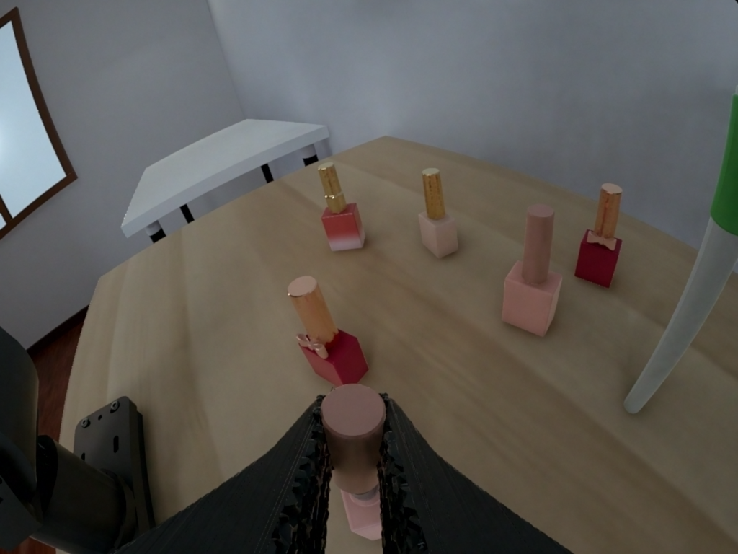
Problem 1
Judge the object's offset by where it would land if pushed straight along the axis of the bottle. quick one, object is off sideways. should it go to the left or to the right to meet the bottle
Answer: to the left
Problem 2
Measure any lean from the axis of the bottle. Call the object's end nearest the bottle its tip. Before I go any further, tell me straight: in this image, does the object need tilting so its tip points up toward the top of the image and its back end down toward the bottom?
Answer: Yes
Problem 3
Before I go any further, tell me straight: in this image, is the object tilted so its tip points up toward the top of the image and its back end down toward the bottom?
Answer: No
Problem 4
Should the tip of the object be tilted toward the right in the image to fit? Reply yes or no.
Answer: yes
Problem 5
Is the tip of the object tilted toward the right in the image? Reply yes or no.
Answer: no
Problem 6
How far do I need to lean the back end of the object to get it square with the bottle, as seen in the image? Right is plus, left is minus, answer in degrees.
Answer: -13°
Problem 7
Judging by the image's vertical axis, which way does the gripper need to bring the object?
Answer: Down
